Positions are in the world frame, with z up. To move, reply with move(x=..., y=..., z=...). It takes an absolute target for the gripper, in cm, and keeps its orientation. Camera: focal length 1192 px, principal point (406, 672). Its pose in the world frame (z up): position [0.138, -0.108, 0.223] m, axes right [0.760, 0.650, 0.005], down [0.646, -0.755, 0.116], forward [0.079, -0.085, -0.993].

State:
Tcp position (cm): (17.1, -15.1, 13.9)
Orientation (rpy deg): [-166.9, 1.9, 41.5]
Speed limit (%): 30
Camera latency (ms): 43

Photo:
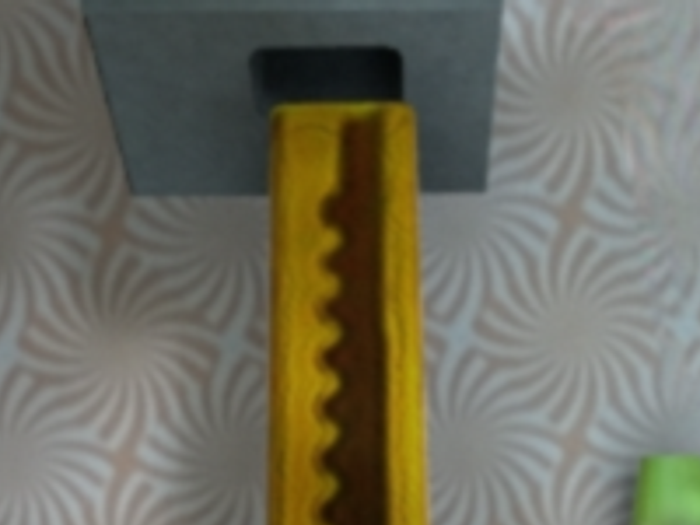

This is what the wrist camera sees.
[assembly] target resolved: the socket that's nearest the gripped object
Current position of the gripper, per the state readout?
(17.1, -15.1, 13.9)
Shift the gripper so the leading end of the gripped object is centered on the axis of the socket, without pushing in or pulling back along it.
move(x=16.9, y=-15.1, z=14.1)
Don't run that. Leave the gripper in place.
move(x=17.1, y=-15.1, z=13.9)
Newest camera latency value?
43 ms
